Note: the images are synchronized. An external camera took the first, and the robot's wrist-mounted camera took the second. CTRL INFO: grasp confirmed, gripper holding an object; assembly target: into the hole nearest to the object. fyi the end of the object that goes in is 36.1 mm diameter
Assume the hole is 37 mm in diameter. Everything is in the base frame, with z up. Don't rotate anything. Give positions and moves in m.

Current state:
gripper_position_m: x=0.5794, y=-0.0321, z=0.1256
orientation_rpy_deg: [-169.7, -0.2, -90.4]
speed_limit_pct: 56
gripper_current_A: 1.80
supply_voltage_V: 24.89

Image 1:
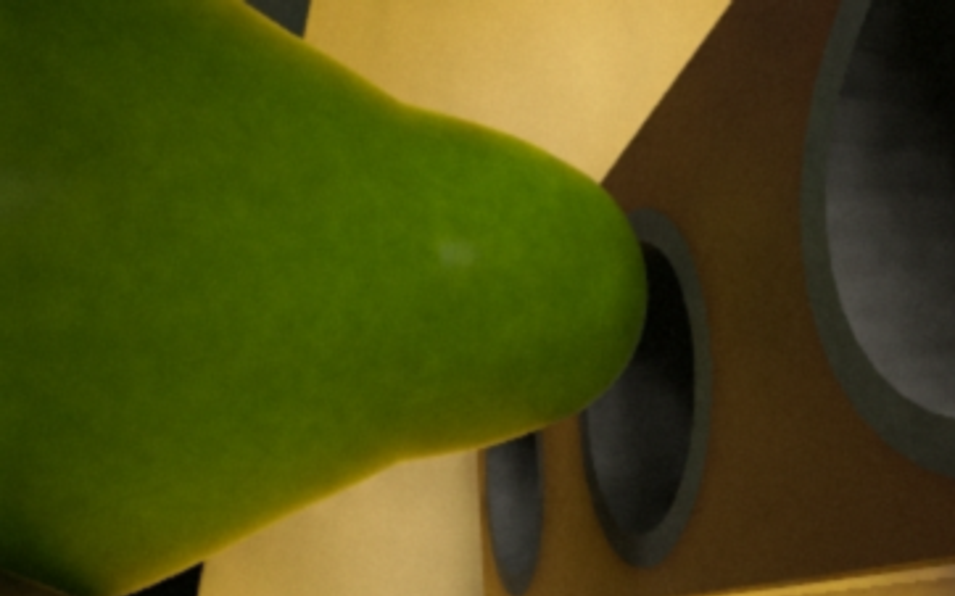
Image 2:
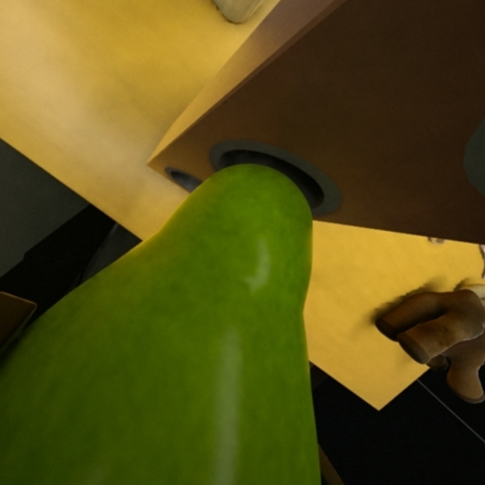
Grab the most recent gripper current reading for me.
1.80 A

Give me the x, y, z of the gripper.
x=0.5794, y=-0.0321, z=0.1256
